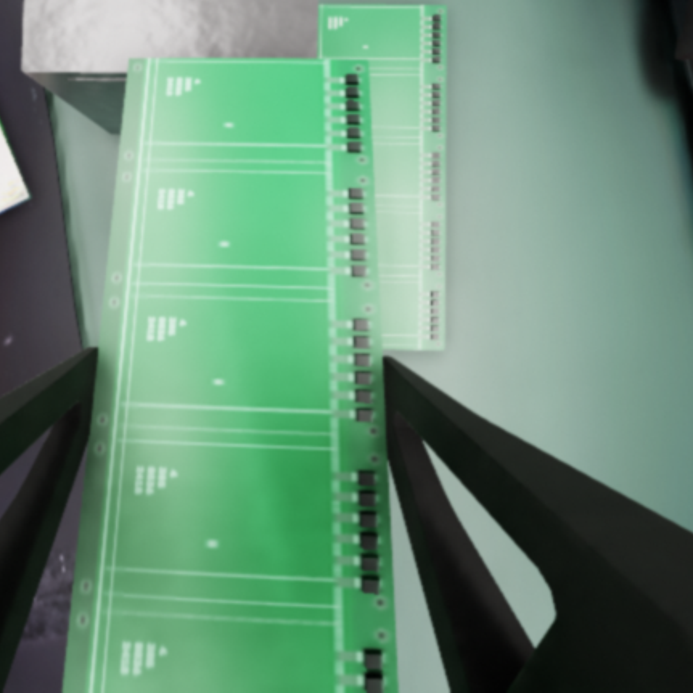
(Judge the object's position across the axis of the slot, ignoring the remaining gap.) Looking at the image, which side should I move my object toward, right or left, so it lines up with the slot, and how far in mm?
Left, 28.0 mm
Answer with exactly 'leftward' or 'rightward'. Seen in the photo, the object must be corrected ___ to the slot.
leftward
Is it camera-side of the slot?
Yes.
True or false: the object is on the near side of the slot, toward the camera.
True
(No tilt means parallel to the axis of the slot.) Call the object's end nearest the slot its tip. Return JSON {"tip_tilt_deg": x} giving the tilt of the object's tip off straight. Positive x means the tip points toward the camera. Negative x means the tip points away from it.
{"tip_tilt_deg": -11}
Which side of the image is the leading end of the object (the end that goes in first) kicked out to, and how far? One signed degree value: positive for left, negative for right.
-2°
